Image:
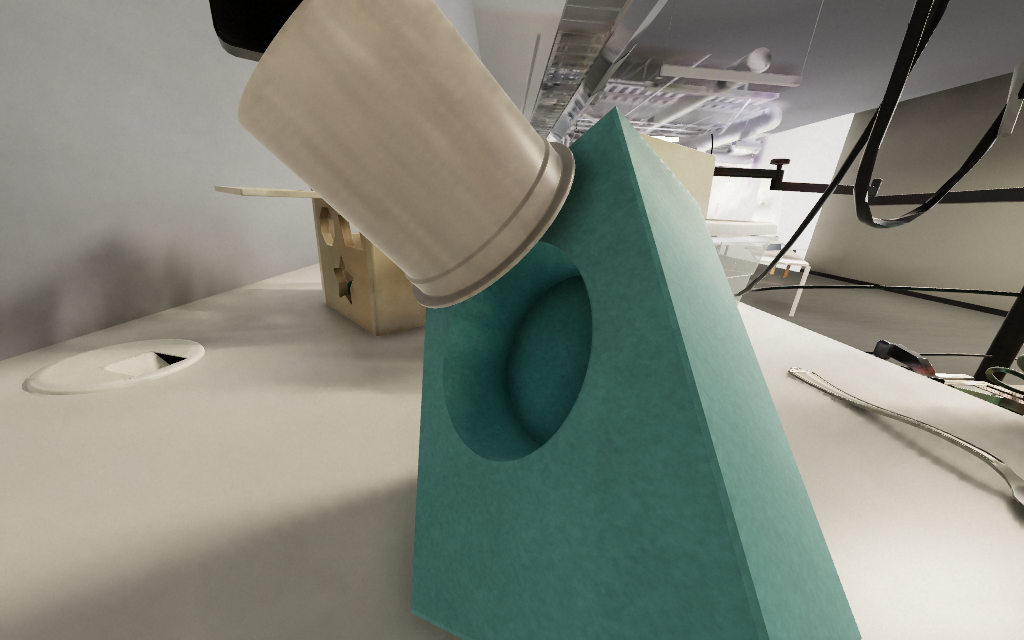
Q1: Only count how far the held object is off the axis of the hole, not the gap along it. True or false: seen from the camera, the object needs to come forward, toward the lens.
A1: True
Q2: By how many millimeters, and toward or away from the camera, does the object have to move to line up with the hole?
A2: 10.2 mm toward the camera.
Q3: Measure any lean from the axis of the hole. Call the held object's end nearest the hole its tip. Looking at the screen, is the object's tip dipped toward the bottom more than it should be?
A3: Yes
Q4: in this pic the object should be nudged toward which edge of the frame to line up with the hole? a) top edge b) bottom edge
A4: b
